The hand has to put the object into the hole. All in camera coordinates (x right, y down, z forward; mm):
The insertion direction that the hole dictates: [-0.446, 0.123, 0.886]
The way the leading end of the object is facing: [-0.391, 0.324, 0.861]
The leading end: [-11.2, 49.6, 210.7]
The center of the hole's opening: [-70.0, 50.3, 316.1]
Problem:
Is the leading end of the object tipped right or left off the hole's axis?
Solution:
Right
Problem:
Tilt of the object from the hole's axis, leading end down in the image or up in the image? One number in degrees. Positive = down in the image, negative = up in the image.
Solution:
11.7
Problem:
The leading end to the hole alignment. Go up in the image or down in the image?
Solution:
Up
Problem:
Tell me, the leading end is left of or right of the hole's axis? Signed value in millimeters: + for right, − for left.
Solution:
5.9
